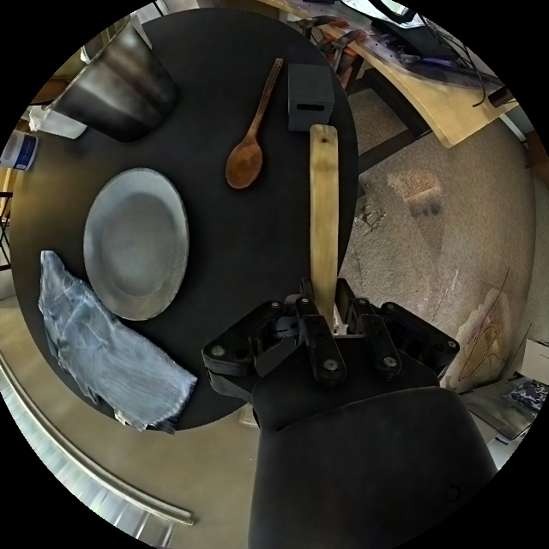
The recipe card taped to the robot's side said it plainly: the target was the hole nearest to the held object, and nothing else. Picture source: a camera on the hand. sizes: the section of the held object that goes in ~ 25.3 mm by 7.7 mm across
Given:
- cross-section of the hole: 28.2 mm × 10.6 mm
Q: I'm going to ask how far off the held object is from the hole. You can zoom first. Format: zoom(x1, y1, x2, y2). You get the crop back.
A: zoom(220, 40, 400, 220)
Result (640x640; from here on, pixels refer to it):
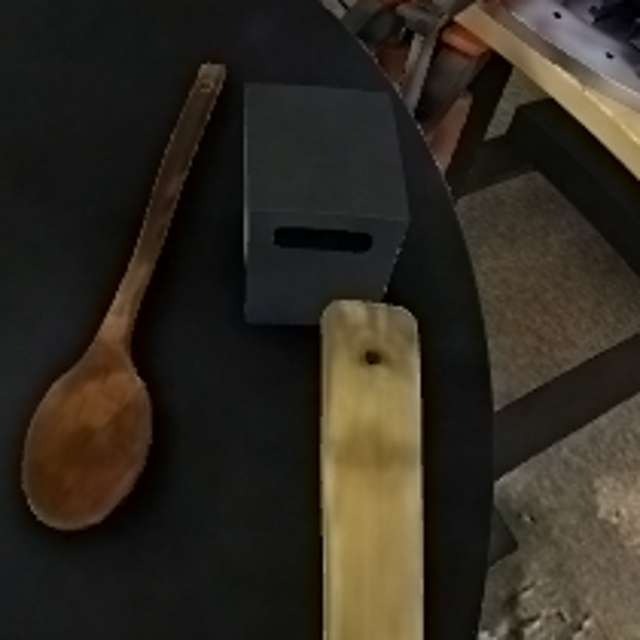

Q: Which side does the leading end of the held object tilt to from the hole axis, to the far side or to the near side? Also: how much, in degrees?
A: 4° to the far side

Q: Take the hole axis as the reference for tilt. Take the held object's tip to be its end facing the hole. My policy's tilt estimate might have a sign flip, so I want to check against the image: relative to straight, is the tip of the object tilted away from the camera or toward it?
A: The tip is tilted away from the camera.

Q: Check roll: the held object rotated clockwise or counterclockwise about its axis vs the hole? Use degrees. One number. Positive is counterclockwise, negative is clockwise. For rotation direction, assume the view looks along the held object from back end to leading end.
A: -2

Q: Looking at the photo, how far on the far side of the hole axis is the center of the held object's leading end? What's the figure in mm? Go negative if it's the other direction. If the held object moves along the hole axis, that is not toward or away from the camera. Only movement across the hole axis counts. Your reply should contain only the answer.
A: -5.8

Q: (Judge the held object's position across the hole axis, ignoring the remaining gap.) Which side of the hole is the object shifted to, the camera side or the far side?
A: The camera side, 5.8 mm.
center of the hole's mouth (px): (322, 239)
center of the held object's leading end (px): (369, 306)
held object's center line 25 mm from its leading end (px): (373, 383)
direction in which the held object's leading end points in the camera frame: [0.04, -1.00, -0.07]
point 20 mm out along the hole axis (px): (326, 293)
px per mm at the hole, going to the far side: 2.0
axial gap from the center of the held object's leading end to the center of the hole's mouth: 28.6 mm
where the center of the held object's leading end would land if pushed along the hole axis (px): (362, 227)
